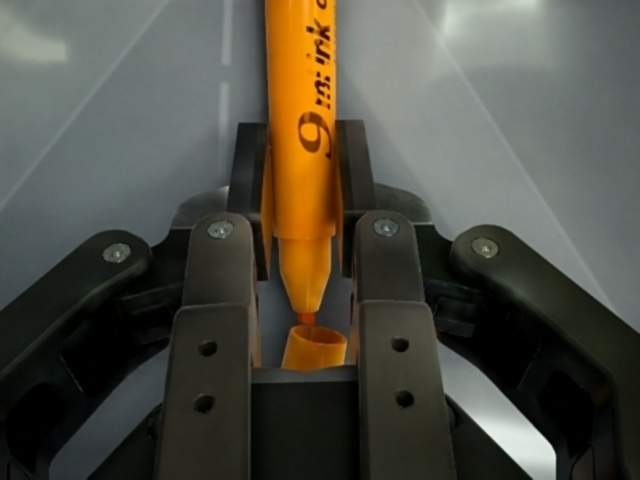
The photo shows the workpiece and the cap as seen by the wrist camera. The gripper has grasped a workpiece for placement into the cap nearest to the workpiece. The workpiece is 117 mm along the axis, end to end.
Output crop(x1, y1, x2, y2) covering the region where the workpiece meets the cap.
crop(230, 220, 370, 360)
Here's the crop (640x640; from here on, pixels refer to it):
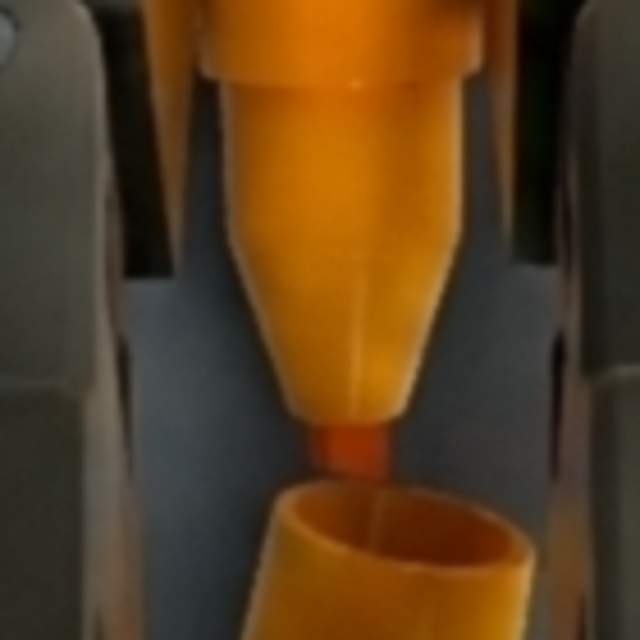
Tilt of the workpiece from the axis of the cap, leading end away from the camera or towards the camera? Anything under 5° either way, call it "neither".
neither
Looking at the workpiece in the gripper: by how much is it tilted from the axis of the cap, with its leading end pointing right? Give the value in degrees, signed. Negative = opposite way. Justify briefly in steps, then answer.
Leading end at (356, 487)
20 mm back along its center line: (350, 167)
If it were straight, that would be at (415, 171)
The difference has a component of 64.8 px left
At about 16.63 px/mm, that's 64.8 / 16.63 = 3.9 mm
Its rear end leans asin(3.9 / 20) = 11° that way, so its leading end points right
=> 11
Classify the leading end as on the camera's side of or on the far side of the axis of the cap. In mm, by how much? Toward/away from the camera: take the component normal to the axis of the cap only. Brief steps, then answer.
Leading end at (356, 487), cap at (404, 524)
Gap along the axis ≈ 1.1 mm
Pushed straight in, it lands at (353, 504)
Its miss has a component of 10.0 px away from the camera
Scale that way ≈ 5.07 px/mm
Offset = 10.0 / 5.07 = 2.0 mm
=> far side, 2.0 mm
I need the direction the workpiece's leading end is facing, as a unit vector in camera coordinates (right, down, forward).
[0.01, 0.99, 0.15]
